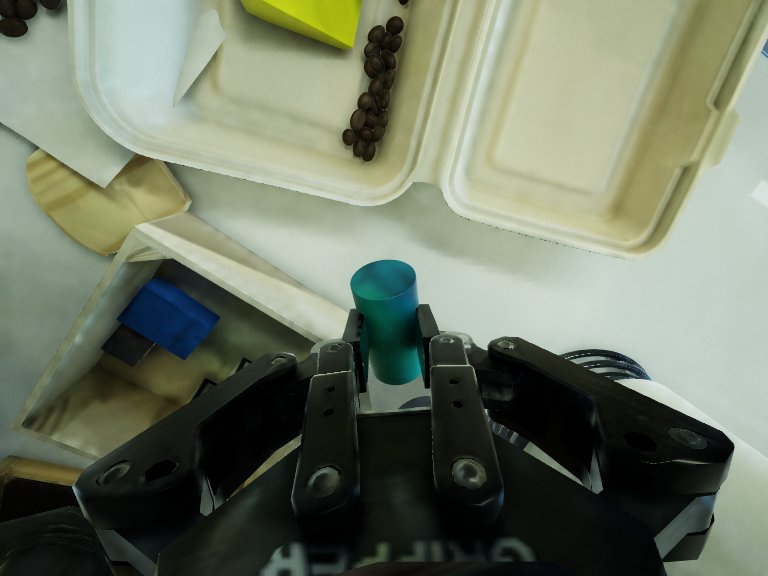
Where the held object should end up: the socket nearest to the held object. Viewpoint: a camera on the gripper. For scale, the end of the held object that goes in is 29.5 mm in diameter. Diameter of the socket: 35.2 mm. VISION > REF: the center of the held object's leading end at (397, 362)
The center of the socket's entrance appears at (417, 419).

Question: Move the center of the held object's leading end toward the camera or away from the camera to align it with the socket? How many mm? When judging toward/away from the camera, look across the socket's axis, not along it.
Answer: toward, 4.0 mm

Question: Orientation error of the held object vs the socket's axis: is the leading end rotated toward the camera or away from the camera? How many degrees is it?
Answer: away, 20°

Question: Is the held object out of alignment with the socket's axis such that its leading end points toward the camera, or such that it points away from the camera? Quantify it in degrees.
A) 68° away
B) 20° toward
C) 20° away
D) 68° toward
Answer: C

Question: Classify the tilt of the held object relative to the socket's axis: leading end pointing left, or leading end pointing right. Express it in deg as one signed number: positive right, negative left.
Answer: -11

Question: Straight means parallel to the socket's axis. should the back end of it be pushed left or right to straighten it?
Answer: left

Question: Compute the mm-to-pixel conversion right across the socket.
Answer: 1.8

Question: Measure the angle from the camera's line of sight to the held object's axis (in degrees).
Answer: 39°

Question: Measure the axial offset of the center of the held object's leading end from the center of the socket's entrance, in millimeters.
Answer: 36.5 mm

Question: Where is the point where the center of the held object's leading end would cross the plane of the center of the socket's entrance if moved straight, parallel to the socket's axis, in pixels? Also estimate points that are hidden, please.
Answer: (422, 410)

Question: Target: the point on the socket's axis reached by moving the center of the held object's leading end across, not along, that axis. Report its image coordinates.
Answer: (391, 371)

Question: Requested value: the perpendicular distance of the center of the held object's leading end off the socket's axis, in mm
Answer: 6.4 mm
